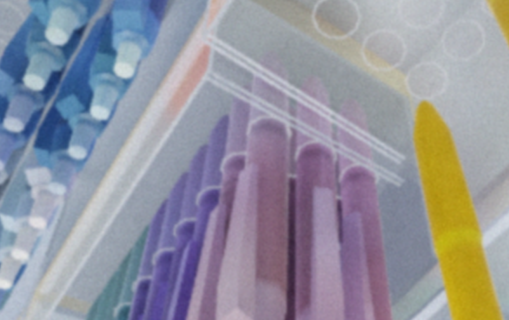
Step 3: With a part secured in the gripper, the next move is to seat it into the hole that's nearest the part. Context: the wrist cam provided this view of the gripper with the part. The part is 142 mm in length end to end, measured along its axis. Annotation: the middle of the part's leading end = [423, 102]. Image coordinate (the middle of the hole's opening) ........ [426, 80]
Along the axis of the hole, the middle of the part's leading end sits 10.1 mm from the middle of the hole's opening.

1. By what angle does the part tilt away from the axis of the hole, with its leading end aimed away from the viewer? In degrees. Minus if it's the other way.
-10
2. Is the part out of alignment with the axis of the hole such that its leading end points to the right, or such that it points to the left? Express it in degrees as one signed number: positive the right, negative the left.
-1
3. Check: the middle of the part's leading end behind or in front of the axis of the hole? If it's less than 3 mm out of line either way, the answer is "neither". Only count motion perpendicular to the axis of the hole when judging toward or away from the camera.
neither
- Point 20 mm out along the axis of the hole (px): [435, 118]
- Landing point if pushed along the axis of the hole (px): [419, 84]
